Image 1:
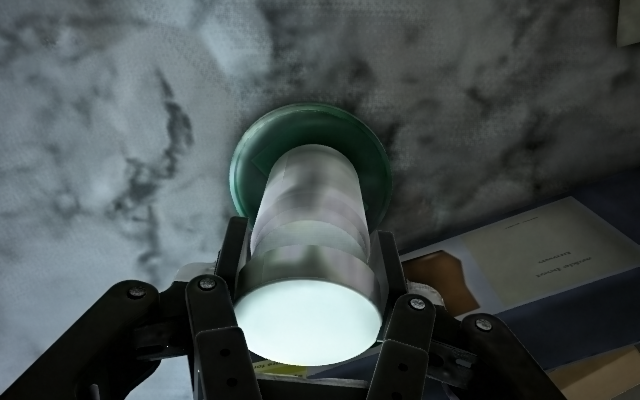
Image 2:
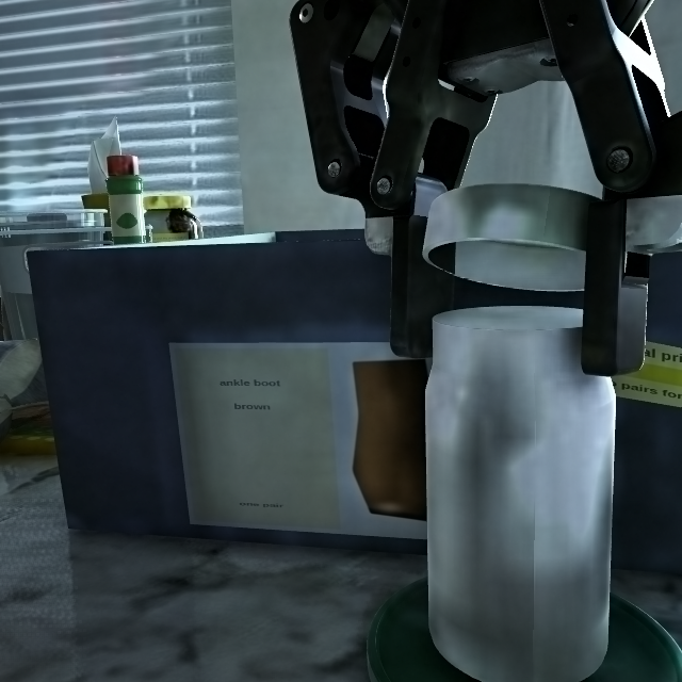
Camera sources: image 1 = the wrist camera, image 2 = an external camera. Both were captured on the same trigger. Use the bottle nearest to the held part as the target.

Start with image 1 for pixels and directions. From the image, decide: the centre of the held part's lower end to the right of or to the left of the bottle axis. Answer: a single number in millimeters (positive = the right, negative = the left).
0
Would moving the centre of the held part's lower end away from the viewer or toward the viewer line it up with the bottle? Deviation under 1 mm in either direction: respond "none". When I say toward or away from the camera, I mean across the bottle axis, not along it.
none
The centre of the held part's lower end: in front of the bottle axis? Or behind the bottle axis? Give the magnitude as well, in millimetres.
0 mm
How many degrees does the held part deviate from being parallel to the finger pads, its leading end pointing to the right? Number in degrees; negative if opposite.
0
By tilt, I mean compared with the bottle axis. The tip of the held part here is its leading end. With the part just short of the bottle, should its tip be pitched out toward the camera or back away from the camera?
Back away from the camera
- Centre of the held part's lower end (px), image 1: (307, 293)
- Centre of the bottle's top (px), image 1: (309, 274)
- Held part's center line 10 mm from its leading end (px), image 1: (306, 318)
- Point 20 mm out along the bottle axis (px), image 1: (307, 306)
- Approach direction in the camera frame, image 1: [0.01, -0.38, 0.93]
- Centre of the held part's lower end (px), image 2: (519, 267)
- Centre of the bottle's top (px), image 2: (517, 316)
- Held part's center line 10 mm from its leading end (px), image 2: (525, 229)
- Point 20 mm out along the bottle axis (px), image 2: (518, 237)
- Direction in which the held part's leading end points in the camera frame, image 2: [-0.17, 0.98, -0.11]
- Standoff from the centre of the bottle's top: 12 mm
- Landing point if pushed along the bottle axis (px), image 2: (519, 316)
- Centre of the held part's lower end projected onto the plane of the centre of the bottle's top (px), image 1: (308, 275)
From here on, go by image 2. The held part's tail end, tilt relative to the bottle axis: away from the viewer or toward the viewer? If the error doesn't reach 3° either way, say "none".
Away
